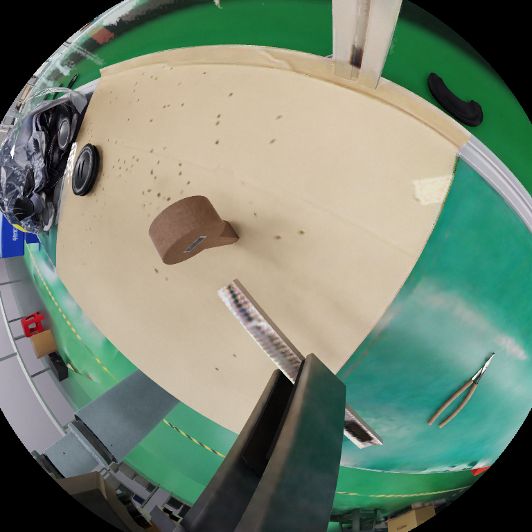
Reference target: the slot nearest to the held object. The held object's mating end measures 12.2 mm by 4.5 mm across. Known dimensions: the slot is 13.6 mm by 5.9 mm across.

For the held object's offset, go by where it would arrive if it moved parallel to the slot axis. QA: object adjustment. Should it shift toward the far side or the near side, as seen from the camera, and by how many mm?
Far side, 15.5 mm
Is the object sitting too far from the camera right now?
No
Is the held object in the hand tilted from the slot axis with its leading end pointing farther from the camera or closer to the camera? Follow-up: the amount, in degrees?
4° farther
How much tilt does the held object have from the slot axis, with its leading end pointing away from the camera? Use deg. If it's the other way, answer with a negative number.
4
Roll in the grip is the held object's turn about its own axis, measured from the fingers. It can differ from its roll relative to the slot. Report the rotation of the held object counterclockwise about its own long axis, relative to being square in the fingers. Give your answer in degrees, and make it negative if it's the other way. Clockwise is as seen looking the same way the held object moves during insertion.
-6
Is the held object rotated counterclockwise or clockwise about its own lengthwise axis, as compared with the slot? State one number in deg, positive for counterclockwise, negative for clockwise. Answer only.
6
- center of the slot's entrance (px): (194, 244)
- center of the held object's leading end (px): (225, 284)
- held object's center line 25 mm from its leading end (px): (257, 324)
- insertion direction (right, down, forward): [-0.56, -0.83, 0.04]
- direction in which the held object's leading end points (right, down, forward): [-0.63, -0.77, 0.09]
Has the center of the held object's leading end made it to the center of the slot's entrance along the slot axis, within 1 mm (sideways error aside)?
no
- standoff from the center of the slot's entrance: 30.4 mm
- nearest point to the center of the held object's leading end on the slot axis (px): (222, 288)
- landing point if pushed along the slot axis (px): (193, 234)
